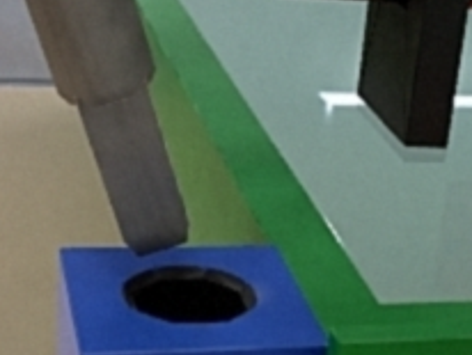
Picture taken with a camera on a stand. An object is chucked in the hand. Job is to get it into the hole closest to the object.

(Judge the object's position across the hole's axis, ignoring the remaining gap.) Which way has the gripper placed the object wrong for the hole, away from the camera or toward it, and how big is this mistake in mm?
Away from the camera, 6 mm.

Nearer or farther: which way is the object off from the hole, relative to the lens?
Farther

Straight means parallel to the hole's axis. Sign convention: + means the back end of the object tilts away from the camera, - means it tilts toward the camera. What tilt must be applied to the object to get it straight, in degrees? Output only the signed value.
+4
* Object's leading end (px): (159, 240)
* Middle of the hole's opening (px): (190, 293)
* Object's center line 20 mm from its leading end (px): (110, 90)
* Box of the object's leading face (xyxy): [128, 220, 192, 261]
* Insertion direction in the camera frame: [-0.16, 0.90, 0.40]
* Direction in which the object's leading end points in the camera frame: [0.14, 0.84, 0.52]
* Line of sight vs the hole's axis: 64 degrees
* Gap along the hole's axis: 4 mm
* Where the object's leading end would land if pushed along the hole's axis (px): (158, 271)
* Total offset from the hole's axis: 7 mm
